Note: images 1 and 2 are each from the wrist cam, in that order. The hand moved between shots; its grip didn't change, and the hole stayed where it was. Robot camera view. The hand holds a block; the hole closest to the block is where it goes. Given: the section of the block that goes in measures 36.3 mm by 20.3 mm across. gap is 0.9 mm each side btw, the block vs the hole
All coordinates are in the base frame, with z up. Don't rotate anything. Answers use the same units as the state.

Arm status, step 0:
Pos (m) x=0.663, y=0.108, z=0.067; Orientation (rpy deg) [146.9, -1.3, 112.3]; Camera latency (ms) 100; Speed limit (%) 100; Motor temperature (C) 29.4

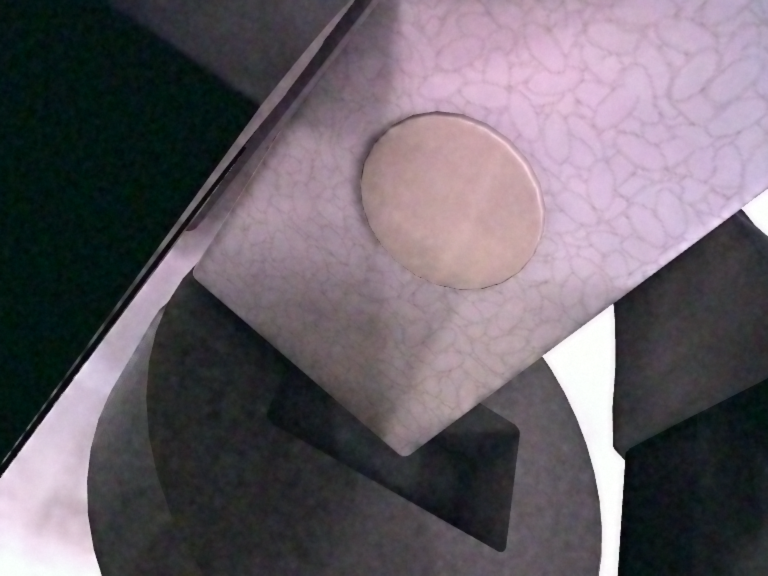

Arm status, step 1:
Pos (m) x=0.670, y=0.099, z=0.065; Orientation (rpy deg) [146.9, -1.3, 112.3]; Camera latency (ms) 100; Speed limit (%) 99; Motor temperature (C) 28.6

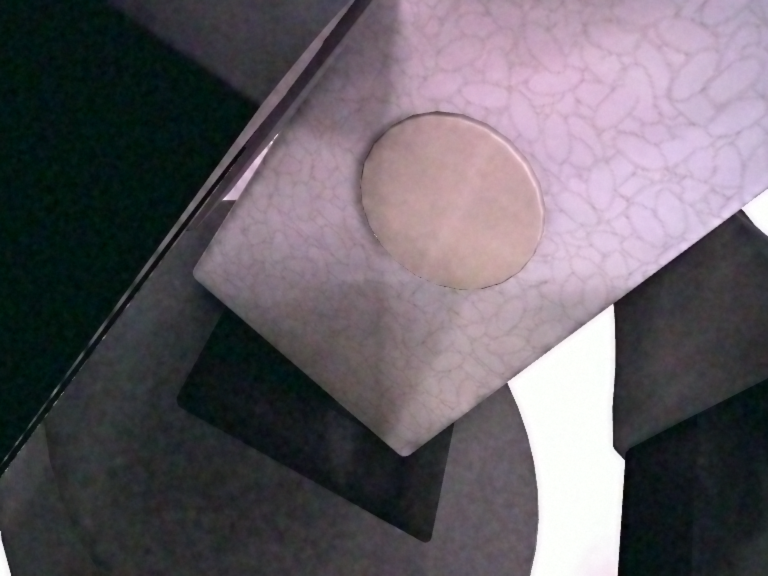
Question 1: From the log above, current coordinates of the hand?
x=0.670, y=0.099, z=0.065
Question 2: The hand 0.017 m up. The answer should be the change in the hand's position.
x=0.000, y=0.000, z=0.017
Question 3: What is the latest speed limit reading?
99%
